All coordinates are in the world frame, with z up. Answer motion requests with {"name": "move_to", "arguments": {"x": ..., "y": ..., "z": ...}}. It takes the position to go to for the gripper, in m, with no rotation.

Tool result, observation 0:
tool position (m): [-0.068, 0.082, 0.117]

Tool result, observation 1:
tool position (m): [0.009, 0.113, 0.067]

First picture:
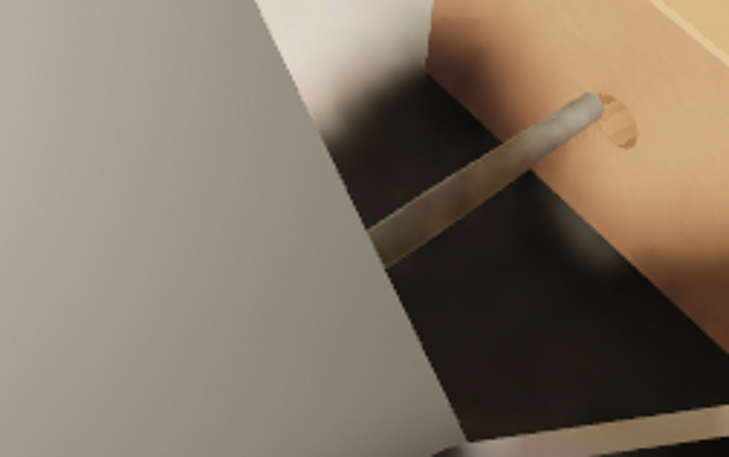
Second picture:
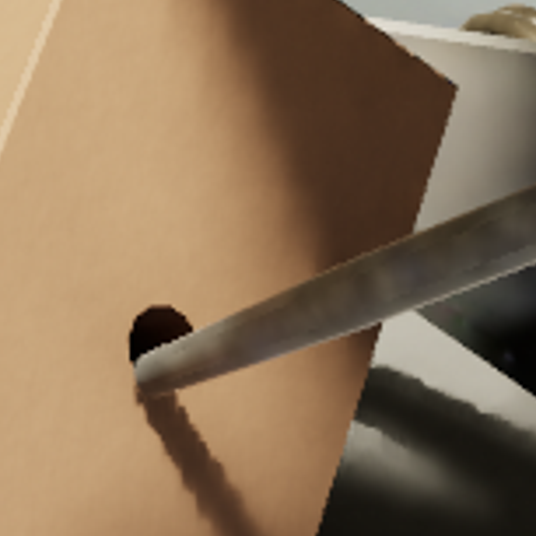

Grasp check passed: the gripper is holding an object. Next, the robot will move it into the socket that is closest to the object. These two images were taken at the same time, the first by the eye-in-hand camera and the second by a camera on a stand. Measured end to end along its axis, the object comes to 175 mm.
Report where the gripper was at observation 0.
[-0.068, 0.082, 0.117]
